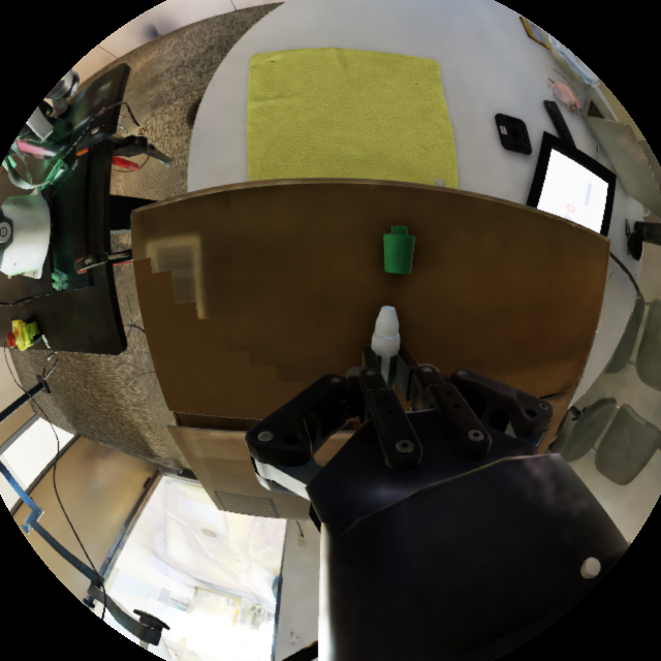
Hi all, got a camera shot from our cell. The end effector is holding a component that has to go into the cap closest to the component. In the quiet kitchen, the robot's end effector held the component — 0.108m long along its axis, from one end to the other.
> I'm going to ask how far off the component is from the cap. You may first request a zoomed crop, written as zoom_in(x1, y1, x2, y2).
zoom_in(300, 200, 460, 360)
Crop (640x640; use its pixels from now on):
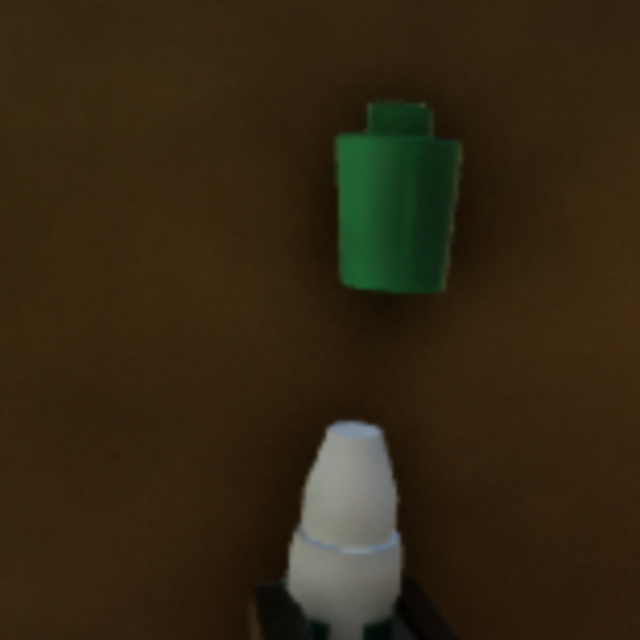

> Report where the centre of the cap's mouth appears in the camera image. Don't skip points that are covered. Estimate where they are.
(392, 286)

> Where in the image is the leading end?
(355, 429)

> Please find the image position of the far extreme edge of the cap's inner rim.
(392, 281)

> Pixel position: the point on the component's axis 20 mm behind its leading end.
(346, 552)

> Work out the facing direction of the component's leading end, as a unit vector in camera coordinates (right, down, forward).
[0.00, -0.93, -0.36]

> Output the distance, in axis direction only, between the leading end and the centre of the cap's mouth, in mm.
21 mm

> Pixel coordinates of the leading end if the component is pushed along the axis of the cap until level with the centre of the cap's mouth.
(364, 290)

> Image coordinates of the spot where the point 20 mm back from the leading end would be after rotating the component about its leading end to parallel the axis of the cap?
(345, 553)

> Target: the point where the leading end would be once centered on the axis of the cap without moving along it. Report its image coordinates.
(383, 417)

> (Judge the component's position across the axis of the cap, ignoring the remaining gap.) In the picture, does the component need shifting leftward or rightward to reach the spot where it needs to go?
It needs shifting rightward.

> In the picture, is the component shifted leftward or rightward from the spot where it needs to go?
It's shifted leftward.

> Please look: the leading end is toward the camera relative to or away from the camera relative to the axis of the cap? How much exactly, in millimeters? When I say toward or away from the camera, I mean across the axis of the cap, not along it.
Unclear from this view: somewhere between 28 mm toward and 2 mm toward. I'd look again from closer, or from another side.
